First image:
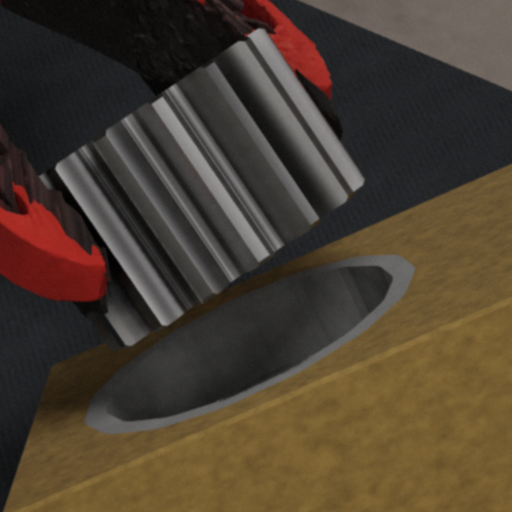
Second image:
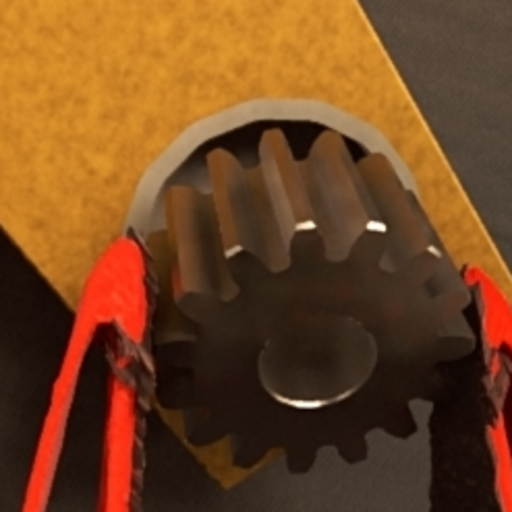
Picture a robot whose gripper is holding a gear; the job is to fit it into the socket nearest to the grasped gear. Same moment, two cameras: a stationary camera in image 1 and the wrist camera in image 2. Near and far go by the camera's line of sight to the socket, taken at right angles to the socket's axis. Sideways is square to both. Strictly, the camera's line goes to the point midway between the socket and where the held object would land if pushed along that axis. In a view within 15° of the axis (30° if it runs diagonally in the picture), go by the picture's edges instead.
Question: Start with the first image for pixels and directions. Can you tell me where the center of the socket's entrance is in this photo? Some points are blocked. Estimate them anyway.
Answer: (248,340)
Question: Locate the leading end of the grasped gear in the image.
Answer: (239,266)
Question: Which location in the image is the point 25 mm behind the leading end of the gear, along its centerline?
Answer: (137,115)
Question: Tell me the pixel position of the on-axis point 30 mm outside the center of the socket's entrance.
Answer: (156,150)
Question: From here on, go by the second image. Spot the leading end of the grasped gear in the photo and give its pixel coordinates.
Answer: (285,251)
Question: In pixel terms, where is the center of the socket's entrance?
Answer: (277,249)
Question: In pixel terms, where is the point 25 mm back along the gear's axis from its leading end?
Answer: (317,358)
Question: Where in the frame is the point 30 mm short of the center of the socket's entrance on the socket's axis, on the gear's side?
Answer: (319,329)
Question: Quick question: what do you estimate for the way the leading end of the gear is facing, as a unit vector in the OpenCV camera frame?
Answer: [-0.16, -0.55, 0.82]
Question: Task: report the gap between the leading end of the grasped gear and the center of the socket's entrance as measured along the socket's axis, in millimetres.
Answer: 10.7 mm
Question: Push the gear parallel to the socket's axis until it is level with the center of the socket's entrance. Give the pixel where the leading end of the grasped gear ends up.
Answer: (273,228)
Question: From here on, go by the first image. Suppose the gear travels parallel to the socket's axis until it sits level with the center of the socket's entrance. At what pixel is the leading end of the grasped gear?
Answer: (271,333)
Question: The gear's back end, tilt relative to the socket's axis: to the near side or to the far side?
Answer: Far side
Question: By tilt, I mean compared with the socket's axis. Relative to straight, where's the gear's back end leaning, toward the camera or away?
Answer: It's leaning away from the camera.
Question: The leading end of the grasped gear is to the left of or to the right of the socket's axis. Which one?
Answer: Right
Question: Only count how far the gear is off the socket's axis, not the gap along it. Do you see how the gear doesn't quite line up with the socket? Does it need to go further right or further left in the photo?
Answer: It needs to go further left.
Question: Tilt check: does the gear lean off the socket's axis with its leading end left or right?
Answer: Right
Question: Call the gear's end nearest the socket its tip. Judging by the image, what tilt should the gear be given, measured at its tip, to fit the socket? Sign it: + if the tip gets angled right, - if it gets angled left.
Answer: -8.5°
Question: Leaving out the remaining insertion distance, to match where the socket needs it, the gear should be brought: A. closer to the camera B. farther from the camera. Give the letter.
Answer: B
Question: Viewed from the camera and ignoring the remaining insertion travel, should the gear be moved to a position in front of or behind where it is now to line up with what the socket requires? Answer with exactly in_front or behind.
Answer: behind
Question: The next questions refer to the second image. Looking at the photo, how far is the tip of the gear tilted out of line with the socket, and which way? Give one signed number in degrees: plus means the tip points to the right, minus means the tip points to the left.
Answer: 6.7°
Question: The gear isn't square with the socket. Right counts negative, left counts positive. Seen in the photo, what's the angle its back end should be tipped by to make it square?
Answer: -6.7°
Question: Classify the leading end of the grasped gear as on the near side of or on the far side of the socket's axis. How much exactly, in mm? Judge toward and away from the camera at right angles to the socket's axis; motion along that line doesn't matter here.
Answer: Near side, 3.7 mm
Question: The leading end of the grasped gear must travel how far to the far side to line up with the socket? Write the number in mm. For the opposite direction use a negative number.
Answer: 3.7
